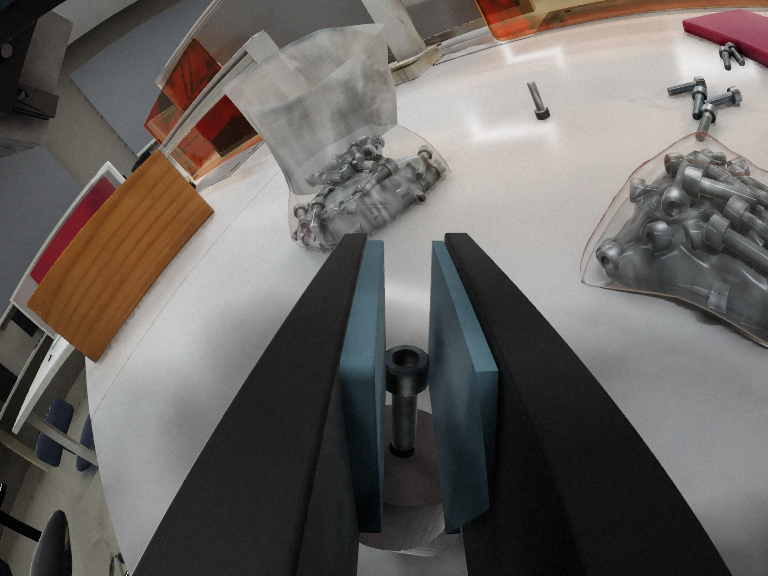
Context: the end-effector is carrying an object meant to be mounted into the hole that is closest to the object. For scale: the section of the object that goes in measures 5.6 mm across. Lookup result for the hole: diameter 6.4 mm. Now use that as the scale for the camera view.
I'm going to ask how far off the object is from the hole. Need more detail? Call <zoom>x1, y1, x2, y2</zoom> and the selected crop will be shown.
<zoom>300, 290, 490, 480</zoom>
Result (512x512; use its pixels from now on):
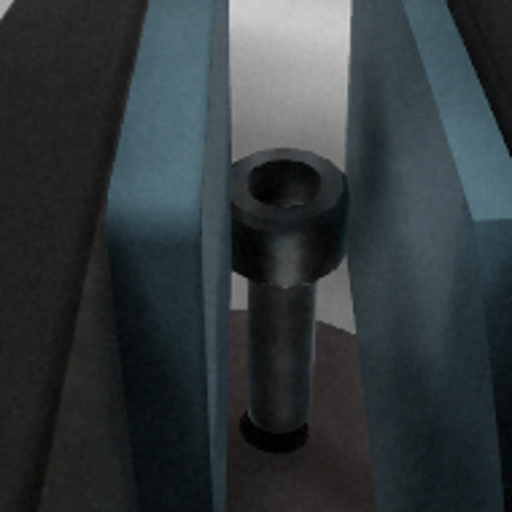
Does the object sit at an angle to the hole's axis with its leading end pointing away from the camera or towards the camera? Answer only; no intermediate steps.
Away
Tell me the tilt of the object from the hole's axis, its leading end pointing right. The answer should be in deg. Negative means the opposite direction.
8
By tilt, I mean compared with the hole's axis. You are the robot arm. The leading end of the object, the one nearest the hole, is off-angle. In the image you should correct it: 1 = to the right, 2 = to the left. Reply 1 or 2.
2
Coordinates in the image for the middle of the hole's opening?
(274, 428)
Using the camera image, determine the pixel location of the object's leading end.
(279, 412)
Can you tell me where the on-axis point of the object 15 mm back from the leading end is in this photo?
(282, 292)
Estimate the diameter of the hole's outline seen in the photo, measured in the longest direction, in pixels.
71
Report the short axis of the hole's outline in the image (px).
48
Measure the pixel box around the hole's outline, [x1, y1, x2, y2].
[239, 404, 308, 454]
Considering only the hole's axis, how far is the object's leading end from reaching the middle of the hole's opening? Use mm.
2.3 mm
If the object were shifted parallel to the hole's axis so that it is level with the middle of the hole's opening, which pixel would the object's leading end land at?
(274, 429)
